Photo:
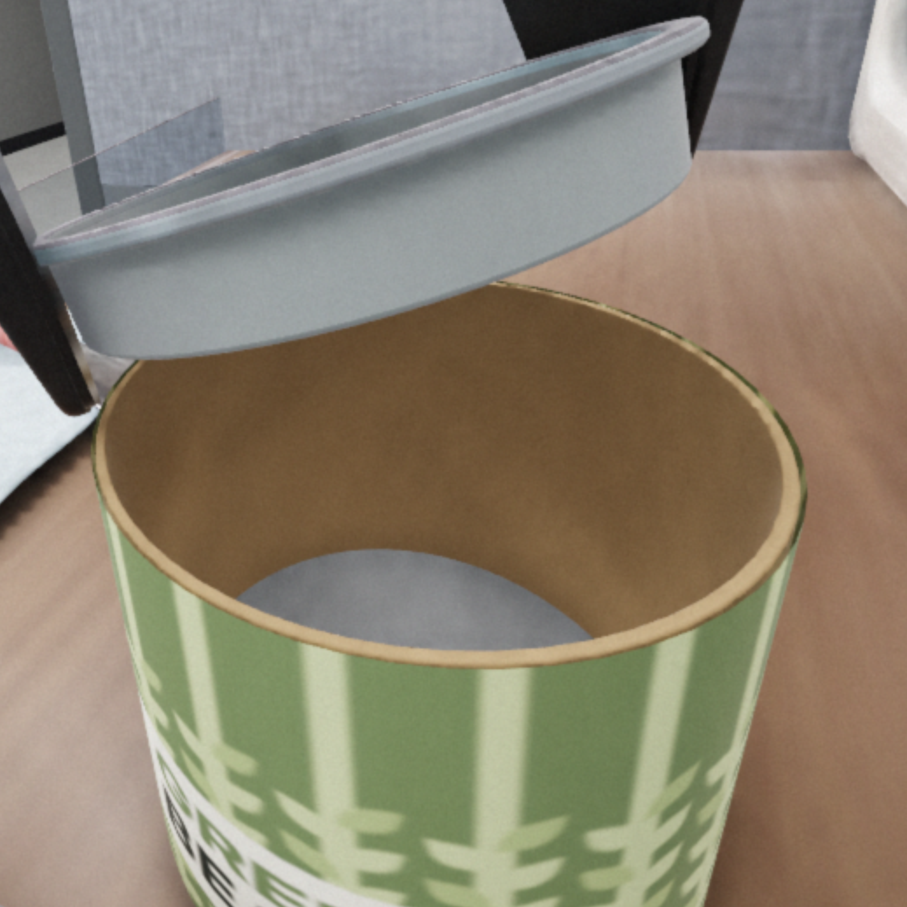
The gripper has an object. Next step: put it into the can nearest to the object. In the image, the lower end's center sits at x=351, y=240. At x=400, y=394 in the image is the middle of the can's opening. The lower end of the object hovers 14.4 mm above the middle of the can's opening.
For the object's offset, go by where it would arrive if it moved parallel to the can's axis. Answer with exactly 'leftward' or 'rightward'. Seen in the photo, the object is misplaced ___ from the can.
leftward

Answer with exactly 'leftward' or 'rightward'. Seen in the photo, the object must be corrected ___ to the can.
rightward

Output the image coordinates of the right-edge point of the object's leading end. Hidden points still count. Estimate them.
x=668, y=149

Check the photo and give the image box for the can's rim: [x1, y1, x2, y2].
[104, 279, 776, 645]

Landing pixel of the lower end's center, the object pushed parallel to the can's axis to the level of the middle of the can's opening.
x=357, y=362

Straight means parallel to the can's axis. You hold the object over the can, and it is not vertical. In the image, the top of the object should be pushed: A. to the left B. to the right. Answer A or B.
B

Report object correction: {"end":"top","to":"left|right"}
{"end":"top","to":"right"}

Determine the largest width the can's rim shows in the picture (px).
673

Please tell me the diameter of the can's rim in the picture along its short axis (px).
363

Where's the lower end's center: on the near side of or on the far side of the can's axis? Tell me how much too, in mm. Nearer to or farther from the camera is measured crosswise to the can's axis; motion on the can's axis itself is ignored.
7 mm to the far side

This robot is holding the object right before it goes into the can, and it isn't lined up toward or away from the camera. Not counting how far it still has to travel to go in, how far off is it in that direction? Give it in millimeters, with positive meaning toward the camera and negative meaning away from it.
-7 mm

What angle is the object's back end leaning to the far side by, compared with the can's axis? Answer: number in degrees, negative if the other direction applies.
8

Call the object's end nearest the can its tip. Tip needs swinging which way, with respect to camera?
Away from the camera.

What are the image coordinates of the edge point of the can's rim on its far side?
x=390, y=279
